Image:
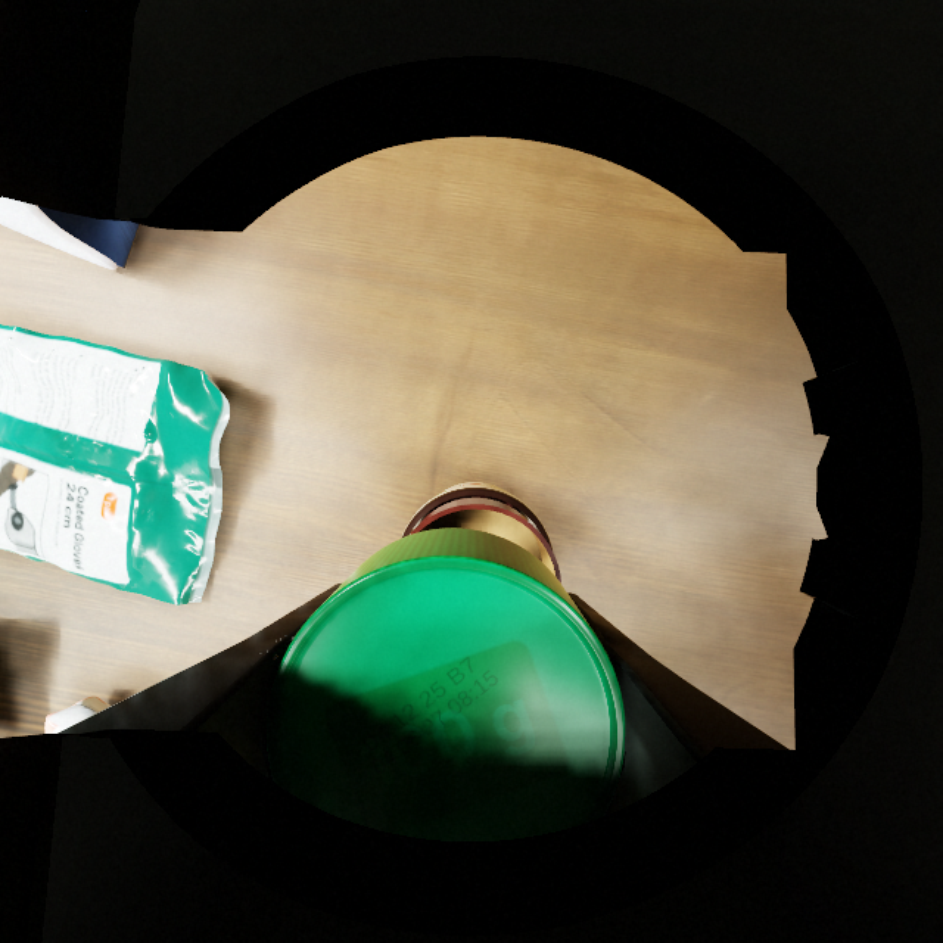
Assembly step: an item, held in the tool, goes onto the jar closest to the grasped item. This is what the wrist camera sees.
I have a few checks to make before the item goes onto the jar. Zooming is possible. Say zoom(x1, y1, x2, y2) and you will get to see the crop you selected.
zoom(200, 410, 690, 900)
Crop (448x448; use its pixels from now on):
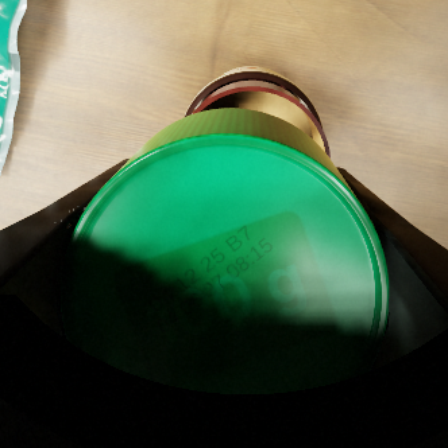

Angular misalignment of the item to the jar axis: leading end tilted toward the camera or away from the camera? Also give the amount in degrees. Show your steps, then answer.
Leading end at [231, 226]
20 mm back along its center line: [226, 282]
If it were straight, that would be at [225, 282]
The difference has a component of 0.6 px away from the camera
At about 4.57 px/mm, that's 0.6 / 4.57 = 0.1 mm
Its rear end leans asin(0.1 / 20) = 0° that way
Final answer: 0°

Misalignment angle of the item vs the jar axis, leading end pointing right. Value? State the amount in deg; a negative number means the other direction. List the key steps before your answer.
Leading end at [231, 226]
20 mm back along its center line: [226, 282]
If it were straight, that would be at [225, 282]
The difference has a component of 0.7 px right
At about 4.65 px/mm, that's 0.7 / 4.65 = 0.2 mm
Its rear end leans asin(0.2 / 20) = 1° that way, so its leading end points left
Final answer: -1

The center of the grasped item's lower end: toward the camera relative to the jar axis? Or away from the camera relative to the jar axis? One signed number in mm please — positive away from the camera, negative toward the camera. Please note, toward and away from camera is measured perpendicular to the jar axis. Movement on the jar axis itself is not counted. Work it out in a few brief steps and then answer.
Leading end at [231, 226], jar at [252, 164]
Gap along the axis ≈ 26.5 mm
Pushed straight on, it lands at [236, 183]
Its miss has a component of 19.5 px away from the camera
Scale that way ≈ 2.65 px/mm
Offset = 19.5 / 2.65 = 7.4 mm
Final answer: 7.4

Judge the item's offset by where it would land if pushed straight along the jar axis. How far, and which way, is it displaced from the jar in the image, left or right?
5.7 mm left

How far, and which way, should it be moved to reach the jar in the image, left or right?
5.7 mm right

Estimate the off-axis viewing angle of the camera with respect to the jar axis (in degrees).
22°

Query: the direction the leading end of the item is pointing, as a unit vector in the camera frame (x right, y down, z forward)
[0.00, -0.03, 1.00]

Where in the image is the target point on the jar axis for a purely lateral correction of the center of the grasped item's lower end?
[252, 201]
